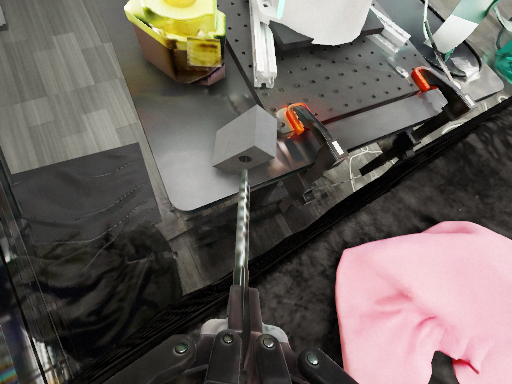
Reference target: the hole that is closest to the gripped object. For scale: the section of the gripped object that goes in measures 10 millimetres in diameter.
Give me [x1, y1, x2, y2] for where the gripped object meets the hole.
[200, 120, 300, 220]
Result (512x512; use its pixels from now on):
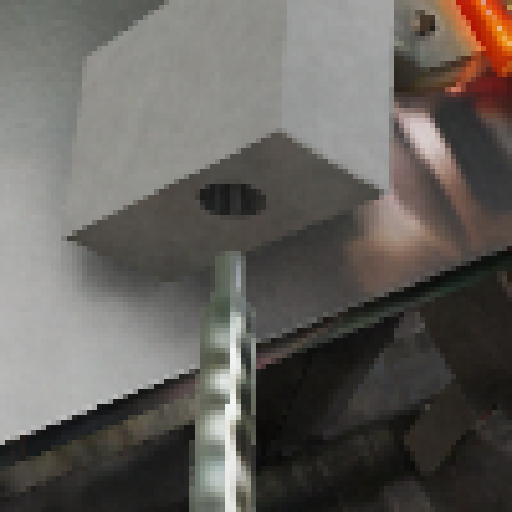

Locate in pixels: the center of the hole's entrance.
(232, 200)

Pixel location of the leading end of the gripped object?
(230, 261)

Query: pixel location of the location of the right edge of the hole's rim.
(268, 203)

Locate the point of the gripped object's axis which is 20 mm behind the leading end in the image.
(227, 346)

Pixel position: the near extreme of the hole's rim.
(233, 182)

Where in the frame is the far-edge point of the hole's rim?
(231, 217)

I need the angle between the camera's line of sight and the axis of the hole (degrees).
62°

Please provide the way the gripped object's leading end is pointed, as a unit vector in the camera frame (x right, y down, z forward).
[0.00, -0.82, 0.57]

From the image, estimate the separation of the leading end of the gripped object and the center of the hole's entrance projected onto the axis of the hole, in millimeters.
14.9 mm

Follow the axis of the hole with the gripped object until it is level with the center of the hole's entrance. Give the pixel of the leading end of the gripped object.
(235, 192)

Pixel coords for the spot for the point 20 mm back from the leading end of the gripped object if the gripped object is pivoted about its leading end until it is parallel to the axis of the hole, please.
(222, 359)

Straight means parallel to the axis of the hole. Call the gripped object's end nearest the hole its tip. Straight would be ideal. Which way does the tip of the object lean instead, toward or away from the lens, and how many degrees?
Away from the lens, 15°

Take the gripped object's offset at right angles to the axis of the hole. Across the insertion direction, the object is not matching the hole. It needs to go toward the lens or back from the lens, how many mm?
Back from the lens, 3.6 mm.

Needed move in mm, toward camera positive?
-3.6 mm
